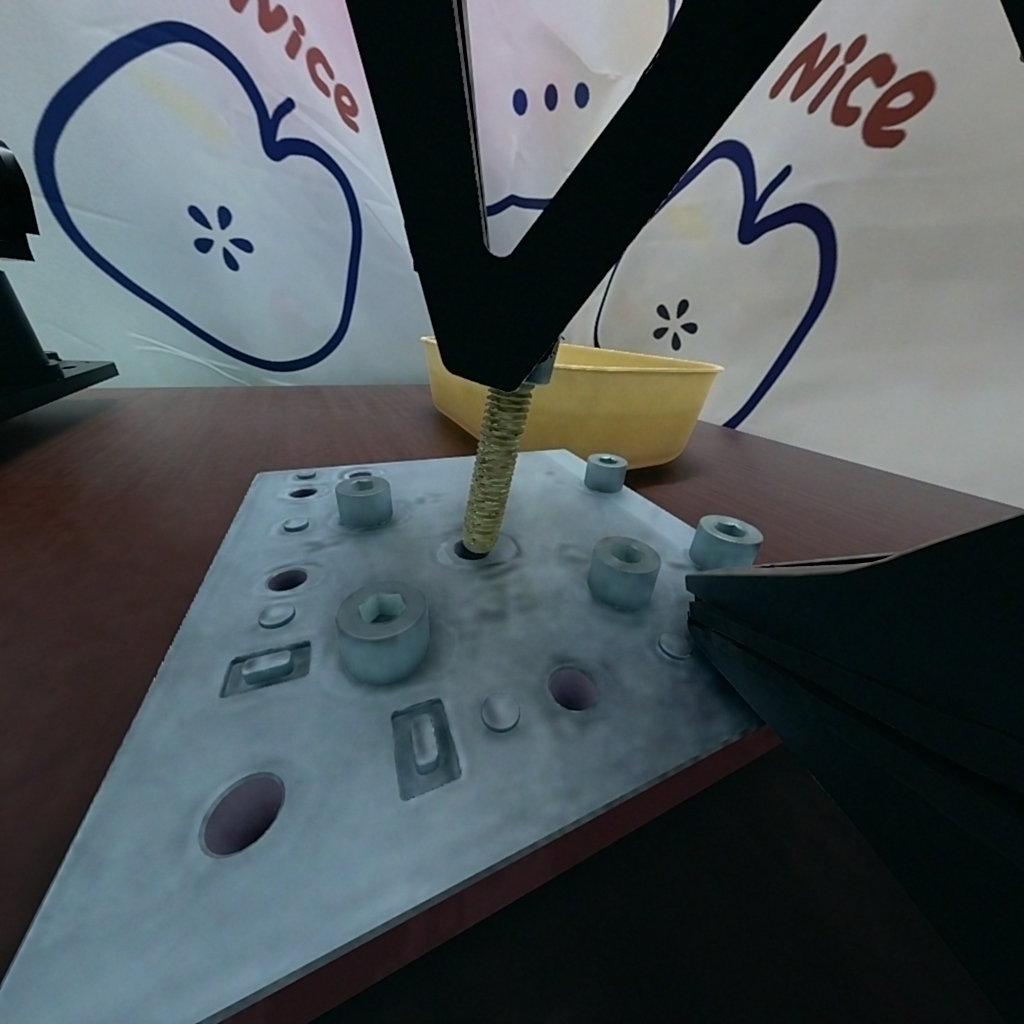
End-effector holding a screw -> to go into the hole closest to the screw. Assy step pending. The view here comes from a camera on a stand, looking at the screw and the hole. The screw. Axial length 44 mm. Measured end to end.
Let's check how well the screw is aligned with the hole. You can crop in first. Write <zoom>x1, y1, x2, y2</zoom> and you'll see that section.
<zoom>390, 390, 580, 580</zoom>
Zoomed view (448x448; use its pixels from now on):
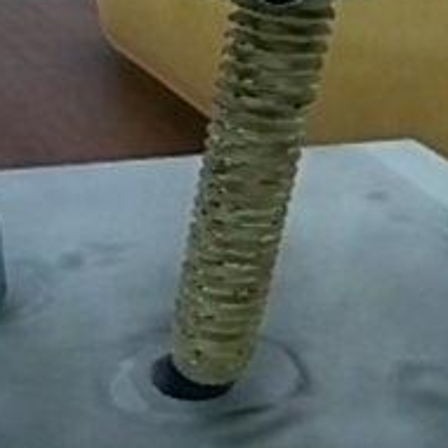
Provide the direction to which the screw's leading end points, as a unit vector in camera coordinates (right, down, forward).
[-0.22, 0.86, 0.46]
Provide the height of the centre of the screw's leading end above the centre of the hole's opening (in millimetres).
2.4
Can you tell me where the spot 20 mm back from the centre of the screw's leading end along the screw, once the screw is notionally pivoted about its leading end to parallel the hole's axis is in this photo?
x=213, y=159
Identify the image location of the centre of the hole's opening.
x=194, y=374
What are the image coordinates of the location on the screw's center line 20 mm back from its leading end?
x=251, y=165
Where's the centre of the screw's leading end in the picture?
x=208, y=367
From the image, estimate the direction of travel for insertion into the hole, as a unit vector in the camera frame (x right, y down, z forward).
[-0.06, 0.88, 0.47]
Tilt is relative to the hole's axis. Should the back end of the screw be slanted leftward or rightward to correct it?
It should be slanted leftward.
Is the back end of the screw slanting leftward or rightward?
It slants rightward.
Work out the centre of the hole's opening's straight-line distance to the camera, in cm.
8.1 cm
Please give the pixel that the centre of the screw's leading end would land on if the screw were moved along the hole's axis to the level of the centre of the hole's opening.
x=208, y=388
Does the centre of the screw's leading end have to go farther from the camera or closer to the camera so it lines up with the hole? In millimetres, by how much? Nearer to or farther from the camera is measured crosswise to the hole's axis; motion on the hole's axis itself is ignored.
2.3 mm farther
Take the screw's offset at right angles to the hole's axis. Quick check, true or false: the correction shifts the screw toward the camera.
False
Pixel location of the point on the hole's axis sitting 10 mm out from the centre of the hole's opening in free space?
x=195, y=281
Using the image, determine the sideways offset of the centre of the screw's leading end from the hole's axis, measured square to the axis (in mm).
2.7
